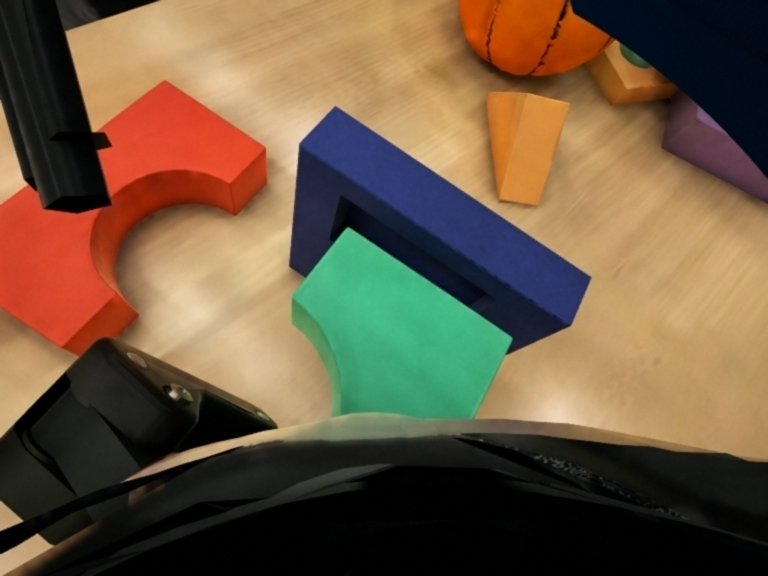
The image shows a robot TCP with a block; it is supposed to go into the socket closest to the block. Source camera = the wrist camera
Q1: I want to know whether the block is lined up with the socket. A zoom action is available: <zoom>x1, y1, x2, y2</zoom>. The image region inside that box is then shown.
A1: <zoom>150, 40, 610, 500</zoom>
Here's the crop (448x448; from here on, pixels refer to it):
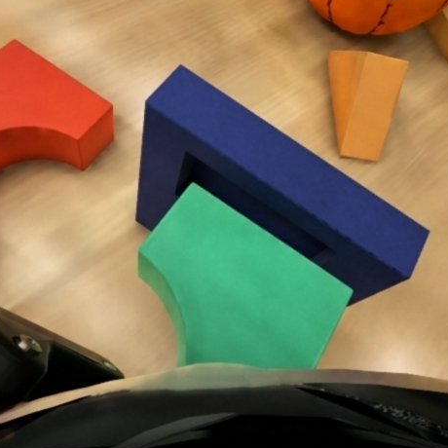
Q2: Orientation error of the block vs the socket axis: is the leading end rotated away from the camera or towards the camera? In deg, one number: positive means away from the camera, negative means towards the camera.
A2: -3
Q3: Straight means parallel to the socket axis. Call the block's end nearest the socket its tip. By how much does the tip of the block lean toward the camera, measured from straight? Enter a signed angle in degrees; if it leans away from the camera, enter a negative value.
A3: 3°
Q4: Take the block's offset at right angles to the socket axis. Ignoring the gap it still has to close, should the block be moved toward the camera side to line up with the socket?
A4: No
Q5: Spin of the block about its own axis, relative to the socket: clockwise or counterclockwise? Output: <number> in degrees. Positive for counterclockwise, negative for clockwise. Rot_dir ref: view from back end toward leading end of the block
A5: 0
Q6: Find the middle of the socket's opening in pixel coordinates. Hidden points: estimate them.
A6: [248, 220]
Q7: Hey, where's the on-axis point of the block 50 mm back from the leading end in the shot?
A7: [195, 350]
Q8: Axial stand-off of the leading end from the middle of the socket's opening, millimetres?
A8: 15.1 mm
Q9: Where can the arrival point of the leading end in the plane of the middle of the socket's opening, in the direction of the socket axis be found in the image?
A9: [277, 222]
